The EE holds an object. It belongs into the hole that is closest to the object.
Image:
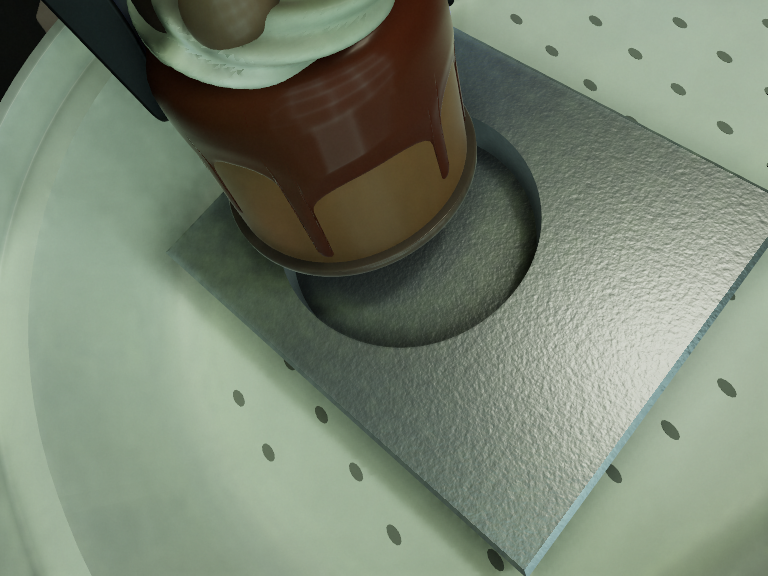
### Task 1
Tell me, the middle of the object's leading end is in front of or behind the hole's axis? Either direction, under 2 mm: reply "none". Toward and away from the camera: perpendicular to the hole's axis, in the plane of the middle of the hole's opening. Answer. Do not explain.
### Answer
behind

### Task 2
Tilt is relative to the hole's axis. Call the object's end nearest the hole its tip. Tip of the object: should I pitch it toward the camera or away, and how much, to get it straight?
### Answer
Away, 5°

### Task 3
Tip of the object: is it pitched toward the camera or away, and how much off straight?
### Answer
Toward, 5°

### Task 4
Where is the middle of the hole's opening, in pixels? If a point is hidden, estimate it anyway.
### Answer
(403, 217)

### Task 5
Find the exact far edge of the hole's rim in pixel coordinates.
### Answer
(365, 115)

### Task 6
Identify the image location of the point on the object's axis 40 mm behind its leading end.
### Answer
(293, 28)

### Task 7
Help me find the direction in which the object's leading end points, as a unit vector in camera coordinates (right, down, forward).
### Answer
[0.19, 0.41, 0.89]

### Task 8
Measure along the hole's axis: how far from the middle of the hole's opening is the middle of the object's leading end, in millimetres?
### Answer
3.7 mm

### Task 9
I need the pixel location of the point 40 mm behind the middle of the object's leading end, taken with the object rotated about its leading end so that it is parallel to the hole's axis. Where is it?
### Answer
(297, 42)

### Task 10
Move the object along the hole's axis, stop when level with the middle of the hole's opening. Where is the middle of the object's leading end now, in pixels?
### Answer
(352, 172)

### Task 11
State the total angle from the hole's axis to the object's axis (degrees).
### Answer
5°
